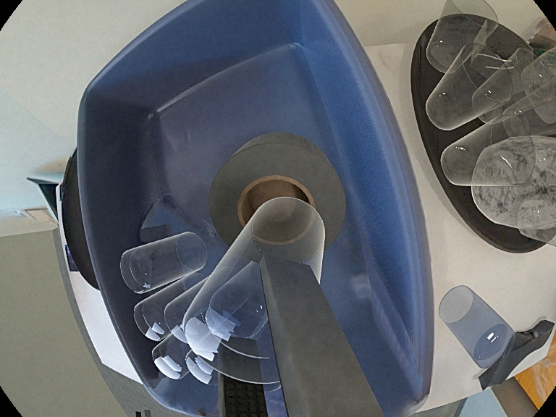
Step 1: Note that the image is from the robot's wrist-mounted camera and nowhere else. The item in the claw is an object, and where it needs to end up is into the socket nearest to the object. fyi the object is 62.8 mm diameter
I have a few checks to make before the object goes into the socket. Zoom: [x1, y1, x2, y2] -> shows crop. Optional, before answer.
[150, 117, 450, 417]
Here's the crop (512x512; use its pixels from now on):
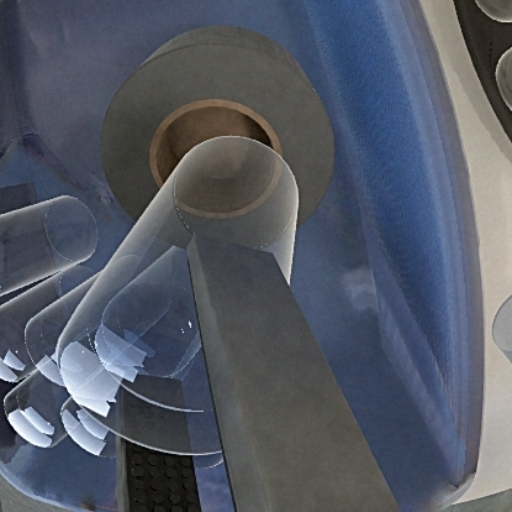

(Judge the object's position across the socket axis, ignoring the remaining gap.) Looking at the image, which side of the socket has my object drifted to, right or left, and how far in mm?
Right, 11.2 mm

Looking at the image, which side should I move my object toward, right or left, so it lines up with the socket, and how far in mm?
Left, 11.2 mm

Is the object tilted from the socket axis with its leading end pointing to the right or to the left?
Right

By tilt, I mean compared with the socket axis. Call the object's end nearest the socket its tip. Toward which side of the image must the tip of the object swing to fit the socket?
Left

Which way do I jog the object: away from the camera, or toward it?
toward

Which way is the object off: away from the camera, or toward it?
away

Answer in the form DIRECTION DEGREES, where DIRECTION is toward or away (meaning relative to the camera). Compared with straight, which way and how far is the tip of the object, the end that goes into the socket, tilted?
away 8

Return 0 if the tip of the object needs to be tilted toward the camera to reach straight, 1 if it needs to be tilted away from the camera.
0

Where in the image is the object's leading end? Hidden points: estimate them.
(234, 197)

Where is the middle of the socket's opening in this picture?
(215, 163)

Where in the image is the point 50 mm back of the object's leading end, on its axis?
(213, 250)

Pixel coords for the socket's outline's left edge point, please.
(155, 157)

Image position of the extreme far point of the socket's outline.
(211, 212)

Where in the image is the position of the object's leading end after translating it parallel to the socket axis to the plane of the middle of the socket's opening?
(235, 175)
